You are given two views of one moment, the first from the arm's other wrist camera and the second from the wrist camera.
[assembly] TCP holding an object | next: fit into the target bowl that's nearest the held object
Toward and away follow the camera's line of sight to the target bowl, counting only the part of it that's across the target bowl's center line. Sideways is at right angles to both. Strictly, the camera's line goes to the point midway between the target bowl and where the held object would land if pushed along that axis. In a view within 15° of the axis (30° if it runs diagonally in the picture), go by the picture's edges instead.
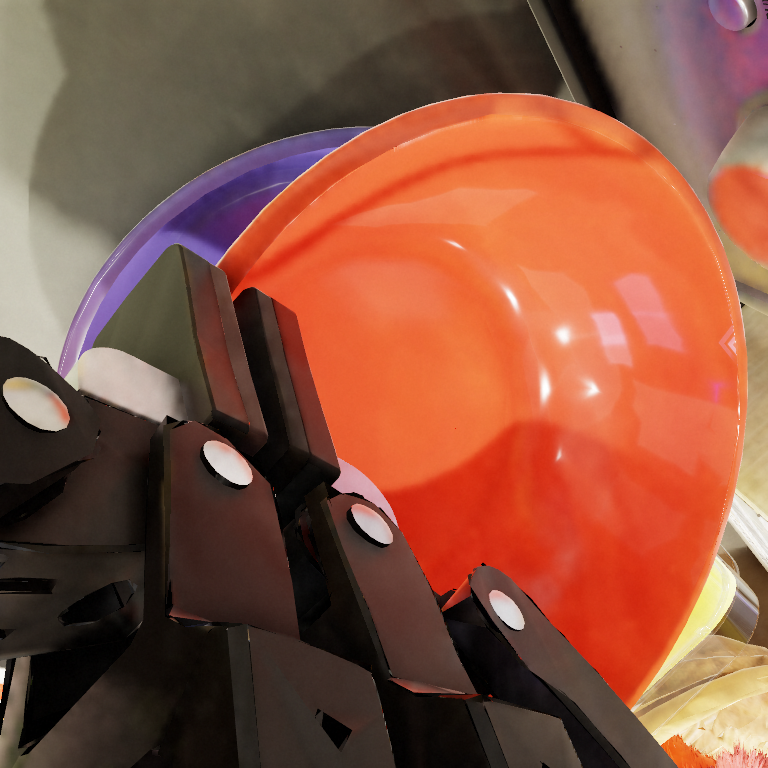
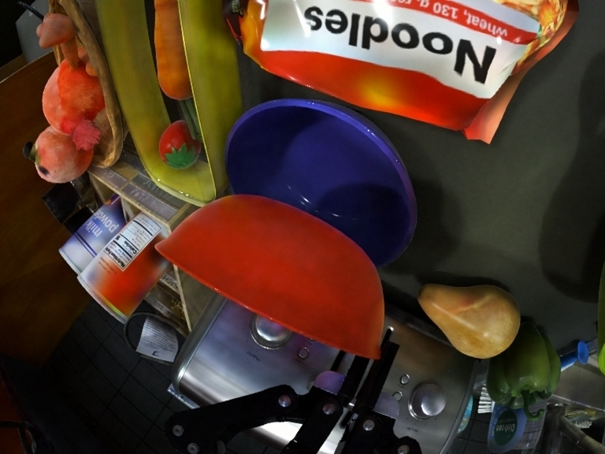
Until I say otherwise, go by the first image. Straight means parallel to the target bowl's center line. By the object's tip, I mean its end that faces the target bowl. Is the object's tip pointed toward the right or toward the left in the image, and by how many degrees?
Toward the left, 19°
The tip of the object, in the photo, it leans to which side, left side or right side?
left
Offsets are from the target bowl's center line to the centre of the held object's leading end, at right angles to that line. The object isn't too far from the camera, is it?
No, it isn't.
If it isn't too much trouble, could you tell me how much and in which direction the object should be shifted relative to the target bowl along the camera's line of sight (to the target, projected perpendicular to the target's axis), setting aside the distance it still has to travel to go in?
8.1 mm away from the camera
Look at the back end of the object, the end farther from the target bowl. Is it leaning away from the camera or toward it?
Toward it
